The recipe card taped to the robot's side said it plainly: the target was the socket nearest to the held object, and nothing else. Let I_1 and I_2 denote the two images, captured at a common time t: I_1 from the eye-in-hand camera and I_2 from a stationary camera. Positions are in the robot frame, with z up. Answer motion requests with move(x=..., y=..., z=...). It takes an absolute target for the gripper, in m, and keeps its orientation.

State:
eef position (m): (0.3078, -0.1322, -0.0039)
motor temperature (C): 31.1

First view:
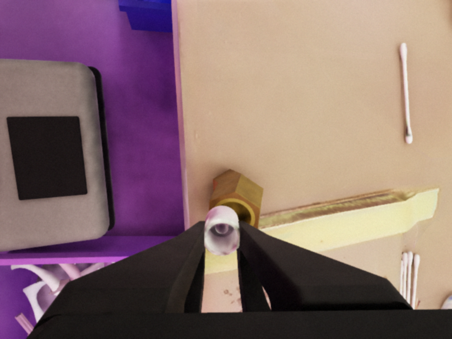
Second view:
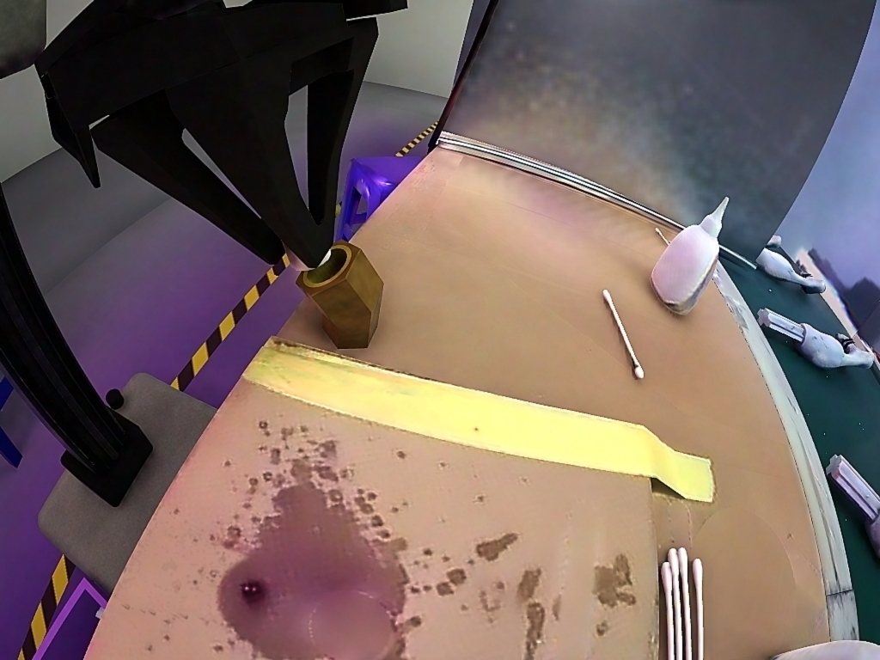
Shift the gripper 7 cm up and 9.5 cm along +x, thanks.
move(x=0.4028, y=-0.1322, z=0.0661)
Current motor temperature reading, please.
31.1 C
